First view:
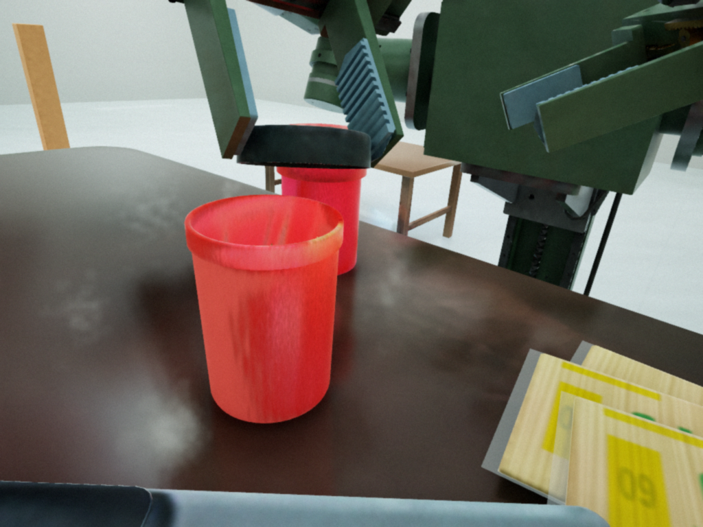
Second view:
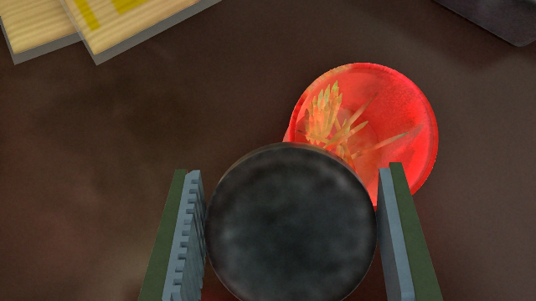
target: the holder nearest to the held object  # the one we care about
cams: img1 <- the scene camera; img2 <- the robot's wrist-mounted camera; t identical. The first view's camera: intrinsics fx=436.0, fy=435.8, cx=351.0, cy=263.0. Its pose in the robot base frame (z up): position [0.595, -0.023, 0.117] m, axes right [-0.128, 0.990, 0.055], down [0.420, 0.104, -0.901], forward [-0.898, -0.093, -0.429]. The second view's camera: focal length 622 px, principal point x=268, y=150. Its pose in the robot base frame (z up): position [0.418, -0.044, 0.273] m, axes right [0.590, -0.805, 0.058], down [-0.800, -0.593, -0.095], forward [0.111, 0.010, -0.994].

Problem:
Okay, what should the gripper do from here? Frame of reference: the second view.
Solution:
Tilt the held object's back end 6° right and 14° up in the image, pivoting on its leading end. Move the held object 25.8 mm right and 29.0 mm up in the image. Then push it straight on.
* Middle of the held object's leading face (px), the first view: x=304, y=165
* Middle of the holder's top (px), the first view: x=266, y=216
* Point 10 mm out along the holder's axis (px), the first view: x=265, y=186
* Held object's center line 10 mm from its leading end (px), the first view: x=305, y=139
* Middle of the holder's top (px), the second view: x=364, y=136
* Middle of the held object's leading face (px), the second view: x=290, y=223
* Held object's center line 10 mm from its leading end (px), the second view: x=290, y=232
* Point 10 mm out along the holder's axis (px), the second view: x=371, y=132
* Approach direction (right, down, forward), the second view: [-0.06, 0.10, 0.99]
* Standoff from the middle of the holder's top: 8.4 mm
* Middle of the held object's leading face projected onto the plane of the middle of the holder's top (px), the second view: x=288, y=223
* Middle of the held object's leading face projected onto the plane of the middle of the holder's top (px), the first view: x=304, y=186
